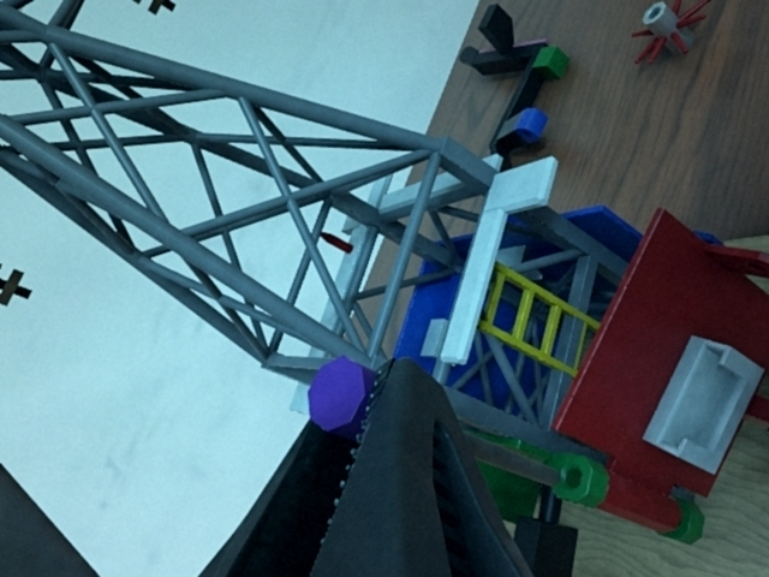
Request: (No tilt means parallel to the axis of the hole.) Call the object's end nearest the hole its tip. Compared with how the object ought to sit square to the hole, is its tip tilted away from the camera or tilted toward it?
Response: Away from the camera
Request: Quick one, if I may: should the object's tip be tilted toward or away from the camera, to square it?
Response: Toward
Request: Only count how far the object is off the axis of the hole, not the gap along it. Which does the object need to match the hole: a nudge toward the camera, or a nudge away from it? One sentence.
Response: It needs a nudge toward the camera.
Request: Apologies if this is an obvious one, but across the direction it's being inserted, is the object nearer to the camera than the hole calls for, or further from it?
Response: further
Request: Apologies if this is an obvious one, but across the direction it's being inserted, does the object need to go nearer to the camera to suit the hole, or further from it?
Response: nearer
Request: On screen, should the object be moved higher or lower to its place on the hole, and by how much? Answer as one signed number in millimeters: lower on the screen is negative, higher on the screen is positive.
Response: +2.5 mm
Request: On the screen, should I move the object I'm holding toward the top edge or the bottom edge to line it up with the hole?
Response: top
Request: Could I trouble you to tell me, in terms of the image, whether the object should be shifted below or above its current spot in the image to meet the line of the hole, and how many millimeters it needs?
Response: Above, 2.5 mm
